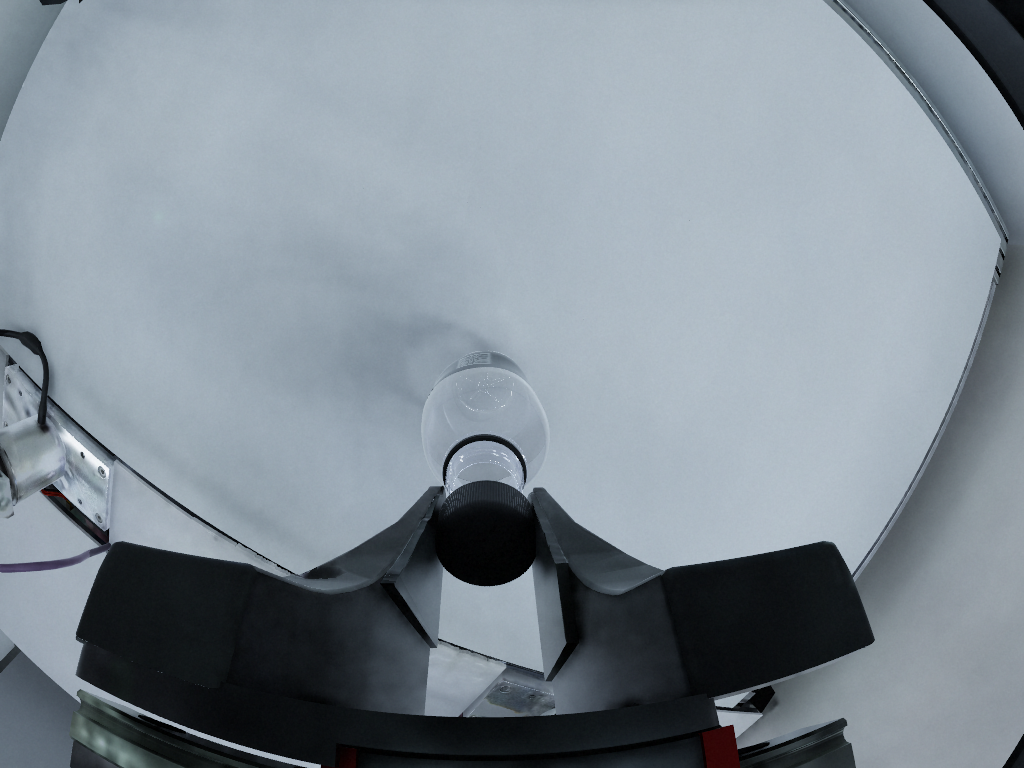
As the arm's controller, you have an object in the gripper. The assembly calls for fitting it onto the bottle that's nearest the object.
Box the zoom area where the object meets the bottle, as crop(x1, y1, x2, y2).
crop(390, 430, 570, 610)
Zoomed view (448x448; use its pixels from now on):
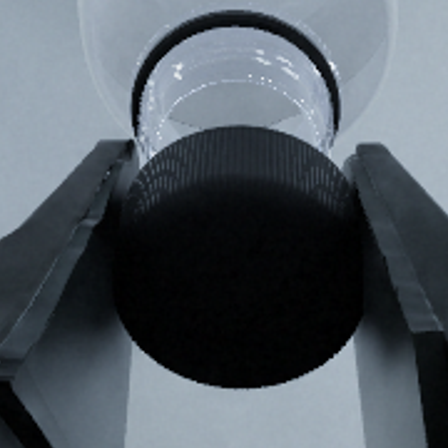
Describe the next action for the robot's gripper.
Shift the object 3.2 mm toward the camera. Then slide it straight on.
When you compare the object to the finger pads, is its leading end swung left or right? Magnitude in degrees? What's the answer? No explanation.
0°
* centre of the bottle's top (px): (236, 156)
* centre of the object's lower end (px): (241, 232)
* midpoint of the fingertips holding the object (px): (240, 128)
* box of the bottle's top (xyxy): [145, 72, 328, 234]
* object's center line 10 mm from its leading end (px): (240, 275)
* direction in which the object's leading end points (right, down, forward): [-0.04, -0.23, 0.97]
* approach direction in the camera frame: [-0.06, -0.23, 0.97]
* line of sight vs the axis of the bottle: 27°
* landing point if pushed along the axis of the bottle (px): (239, 177)
